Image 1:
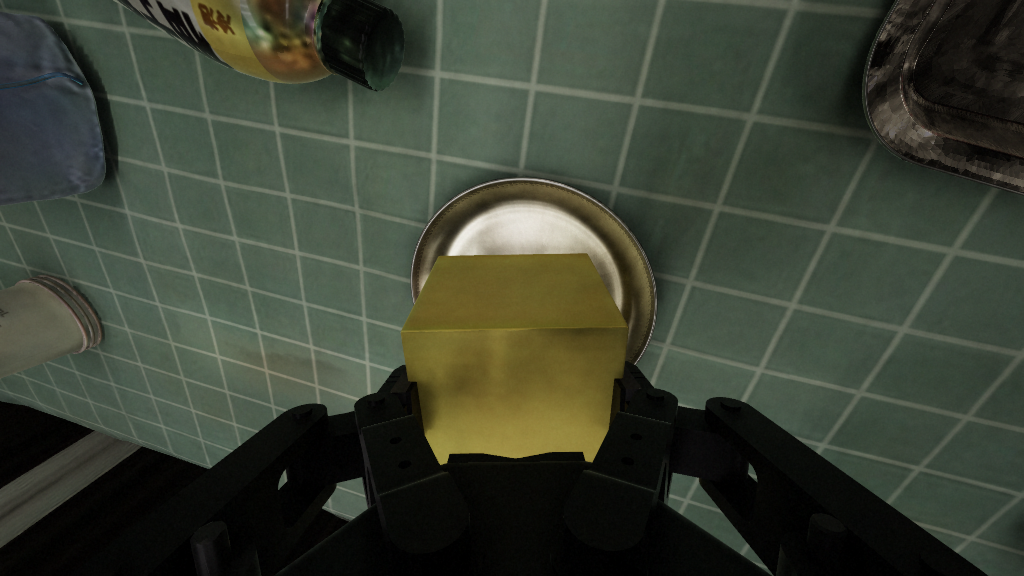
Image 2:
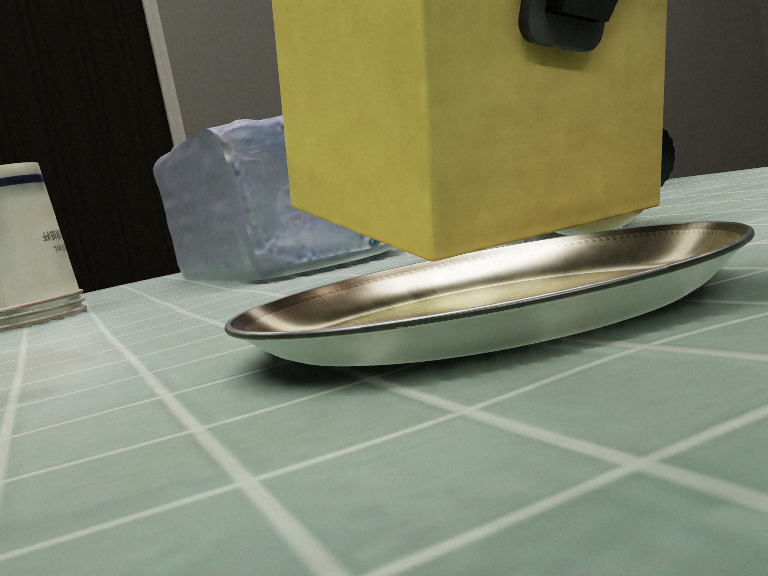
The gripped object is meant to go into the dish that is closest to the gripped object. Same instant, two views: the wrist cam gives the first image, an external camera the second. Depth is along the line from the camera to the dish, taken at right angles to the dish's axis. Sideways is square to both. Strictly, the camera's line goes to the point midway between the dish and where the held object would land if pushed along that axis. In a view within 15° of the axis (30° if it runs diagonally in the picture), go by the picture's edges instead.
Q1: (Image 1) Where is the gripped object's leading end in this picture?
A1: (513,319)
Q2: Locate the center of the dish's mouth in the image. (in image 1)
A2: (523,305)
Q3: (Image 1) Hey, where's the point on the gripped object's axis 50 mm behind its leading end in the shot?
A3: (514,381)
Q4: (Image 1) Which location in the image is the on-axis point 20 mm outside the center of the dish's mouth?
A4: (514,322)
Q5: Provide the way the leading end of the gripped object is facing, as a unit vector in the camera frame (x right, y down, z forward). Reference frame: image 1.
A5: [-0.01, -0.41, 0.91]
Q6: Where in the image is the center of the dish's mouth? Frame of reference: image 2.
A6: (479,273)
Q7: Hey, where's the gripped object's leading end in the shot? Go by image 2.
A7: (466,207)
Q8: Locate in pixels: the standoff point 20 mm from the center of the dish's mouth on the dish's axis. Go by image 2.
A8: (465,200)
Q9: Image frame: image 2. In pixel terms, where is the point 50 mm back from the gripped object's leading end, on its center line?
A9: (460,13)
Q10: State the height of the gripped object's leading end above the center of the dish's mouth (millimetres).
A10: 18.0 mm
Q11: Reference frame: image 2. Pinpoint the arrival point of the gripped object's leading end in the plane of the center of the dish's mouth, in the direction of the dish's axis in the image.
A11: (478,272)
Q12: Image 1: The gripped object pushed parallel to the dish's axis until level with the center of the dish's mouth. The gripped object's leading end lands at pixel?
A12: (521,303)
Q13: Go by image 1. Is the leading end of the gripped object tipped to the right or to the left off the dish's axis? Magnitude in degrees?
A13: left, 13.3°
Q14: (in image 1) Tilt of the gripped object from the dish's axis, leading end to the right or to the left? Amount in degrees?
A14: left, 13.3°
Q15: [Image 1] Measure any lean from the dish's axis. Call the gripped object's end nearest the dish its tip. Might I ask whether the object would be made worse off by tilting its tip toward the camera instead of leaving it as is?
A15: No
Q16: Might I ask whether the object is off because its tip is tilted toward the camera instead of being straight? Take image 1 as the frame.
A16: No
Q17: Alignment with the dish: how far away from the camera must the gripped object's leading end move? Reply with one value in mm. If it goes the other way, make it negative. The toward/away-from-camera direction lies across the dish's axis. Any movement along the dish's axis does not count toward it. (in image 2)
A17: -1.4
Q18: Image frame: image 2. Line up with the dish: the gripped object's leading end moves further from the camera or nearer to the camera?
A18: nearer
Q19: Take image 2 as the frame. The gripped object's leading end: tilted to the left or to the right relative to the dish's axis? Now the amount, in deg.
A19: left, 8.3°
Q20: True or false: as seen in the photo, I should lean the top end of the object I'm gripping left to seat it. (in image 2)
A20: True
